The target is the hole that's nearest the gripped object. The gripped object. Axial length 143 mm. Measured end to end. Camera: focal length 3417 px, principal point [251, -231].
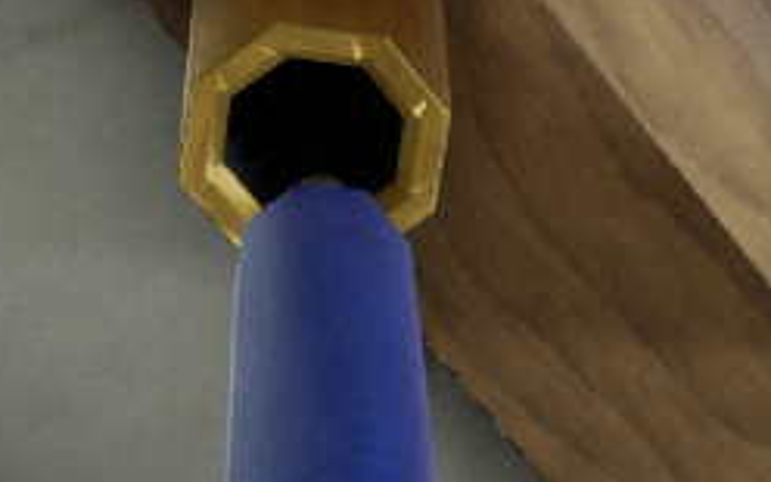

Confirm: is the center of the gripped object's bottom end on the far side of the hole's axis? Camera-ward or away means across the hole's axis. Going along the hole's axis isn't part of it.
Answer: Yes

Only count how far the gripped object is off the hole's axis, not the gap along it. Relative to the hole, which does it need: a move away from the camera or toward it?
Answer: toward

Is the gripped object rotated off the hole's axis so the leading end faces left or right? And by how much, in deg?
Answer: 0°

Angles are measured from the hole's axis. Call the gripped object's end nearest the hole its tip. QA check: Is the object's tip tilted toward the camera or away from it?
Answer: The tip is tilted 10° away from the camera.

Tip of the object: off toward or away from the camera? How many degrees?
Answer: Away, 10°
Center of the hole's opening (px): [313, 147]
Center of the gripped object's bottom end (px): [319, 195]
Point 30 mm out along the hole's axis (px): [314, 381]
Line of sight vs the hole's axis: 26°
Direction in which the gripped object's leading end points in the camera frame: [0.01, -0.16, 0.99]
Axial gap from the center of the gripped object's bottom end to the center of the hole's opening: 4.1 mm
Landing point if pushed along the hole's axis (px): [319, 166]
